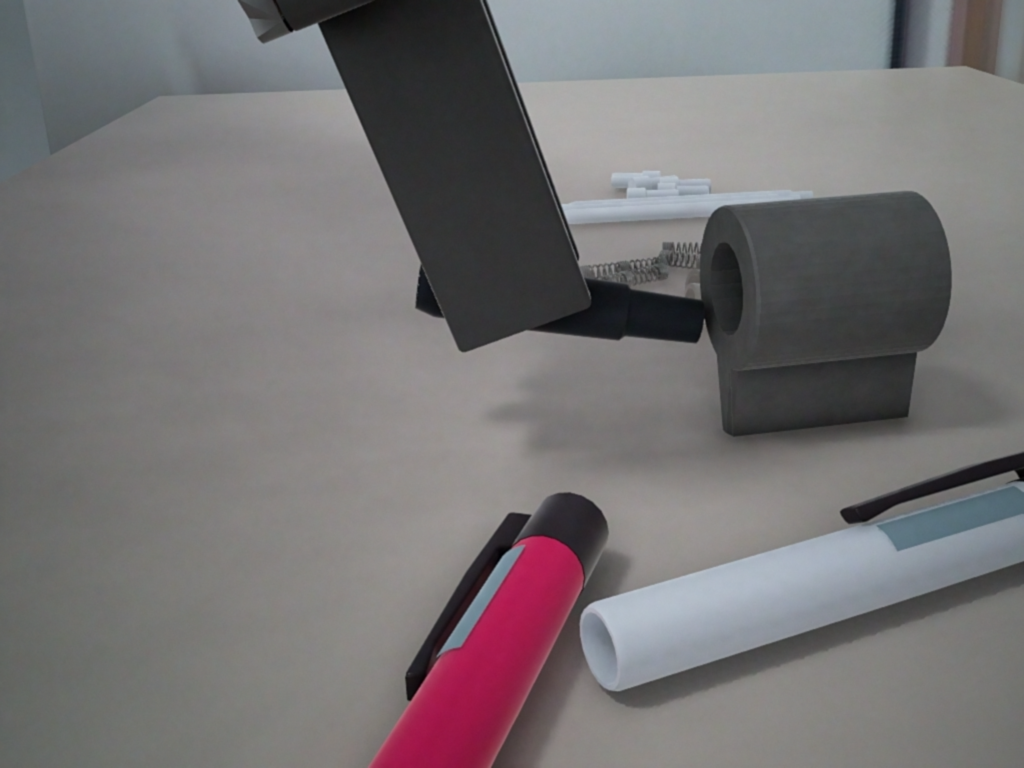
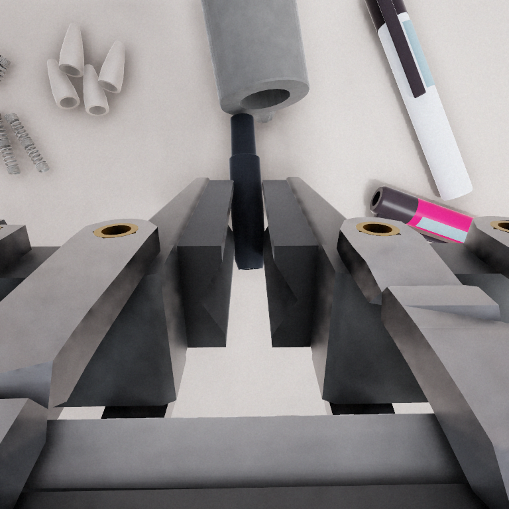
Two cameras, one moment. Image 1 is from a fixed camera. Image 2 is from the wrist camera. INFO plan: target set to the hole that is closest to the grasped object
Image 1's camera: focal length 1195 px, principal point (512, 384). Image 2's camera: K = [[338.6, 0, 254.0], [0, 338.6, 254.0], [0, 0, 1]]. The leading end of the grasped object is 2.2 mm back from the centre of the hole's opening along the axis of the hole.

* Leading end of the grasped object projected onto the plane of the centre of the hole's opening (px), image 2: (240, 112)
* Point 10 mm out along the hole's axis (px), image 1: (670, 293)
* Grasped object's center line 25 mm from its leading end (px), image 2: (246, 191)
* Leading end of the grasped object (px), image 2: (242, 119)
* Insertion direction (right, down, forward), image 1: [0.98, -0.10, 0.16]
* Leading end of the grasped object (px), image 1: (698, 321)
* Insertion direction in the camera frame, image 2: [-0.18, -0.98, -0.10]
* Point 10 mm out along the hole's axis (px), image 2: (270, 132)

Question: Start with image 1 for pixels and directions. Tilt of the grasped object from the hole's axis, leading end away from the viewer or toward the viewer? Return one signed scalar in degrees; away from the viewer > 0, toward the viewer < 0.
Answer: -3

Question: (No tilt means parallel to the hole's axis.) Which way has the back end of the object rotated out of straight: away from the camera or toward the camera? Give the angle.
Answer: Away from the camera, 3°
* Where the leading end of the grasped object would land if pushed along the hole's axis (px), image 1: (709, 320)

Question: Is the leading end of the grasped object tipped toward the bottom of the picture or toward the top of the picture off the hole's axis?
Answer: Down

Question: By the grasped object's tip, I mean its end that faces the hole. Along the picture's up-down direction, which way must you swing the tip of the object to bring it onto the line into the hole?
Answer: Upward
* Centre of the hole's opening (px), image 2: (264, 99)
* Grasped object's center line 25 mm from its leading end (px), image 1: (561, 304)

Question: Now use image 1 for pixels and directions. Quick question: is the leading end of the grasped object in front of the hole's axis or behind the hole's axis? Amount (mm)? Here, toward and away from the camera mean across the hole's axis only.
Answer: Behind, 10.0 mm

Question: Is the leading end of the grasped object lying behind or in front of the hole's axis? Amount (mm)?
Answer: Behind, 10.0 mm
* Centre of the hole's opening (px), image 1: (726, 288)

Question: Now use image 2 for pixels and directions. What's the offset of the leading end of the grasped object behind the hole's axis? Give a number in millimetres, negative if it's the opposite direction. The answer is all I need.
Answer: +7.6
